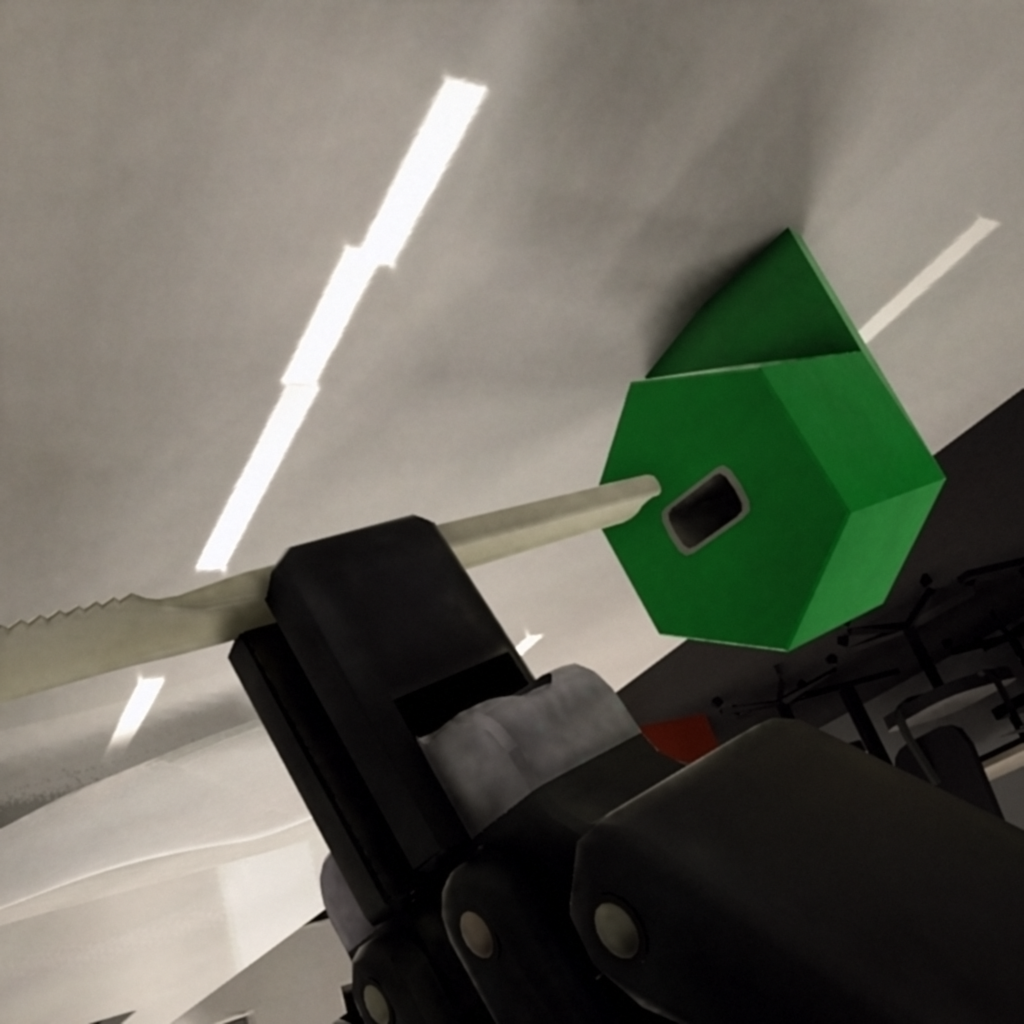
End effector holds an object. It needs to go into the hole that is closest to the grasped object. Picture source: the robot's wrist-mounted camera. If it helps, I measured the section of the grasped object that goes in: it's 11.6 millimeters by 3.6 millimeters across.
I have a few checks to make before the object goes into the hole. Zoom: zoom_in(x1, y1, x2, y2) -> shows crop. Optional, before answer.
zoom_in(450, 220, 890, 660)
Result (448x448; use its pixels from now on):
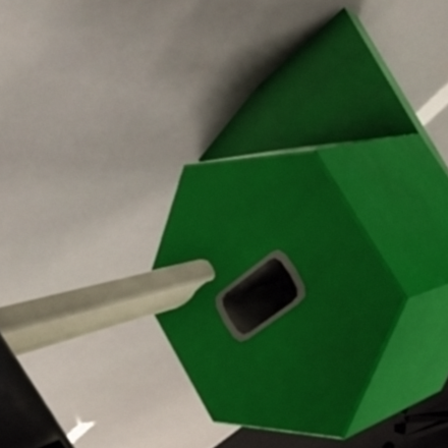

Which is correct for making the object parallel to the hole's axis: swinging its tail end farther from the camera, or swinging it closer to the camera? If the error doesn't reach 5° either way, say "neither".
neither

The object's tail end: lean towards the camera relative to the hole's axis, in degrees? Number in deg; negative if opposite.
1

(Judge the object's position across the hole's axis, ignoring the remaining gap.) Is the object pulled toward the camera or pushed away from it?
pulled

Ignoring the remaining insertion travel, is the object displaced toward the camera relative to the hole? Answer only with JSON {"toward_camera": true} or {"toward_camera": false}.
{"toward_camera": true}

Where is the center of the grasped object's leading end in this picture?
[198, 281]

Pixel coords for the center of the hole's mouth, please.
[258, 297]

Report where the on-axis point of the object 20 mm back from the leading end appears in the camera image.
[113, 304]

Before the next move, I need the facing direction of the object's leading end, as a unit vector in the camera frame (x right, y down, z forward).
[0.71, -0.18, 0.68]

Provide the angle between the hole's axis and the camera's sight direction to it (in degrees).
38

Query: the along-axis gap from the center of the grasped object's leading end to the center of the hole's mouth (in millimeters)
18.2

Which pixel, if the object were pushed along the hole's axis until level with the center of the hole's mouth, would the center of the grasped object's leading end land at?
[265, 262]

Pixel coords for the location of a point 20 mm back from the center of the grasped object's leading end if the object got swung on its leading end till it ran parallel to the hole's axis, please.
[111, 304]
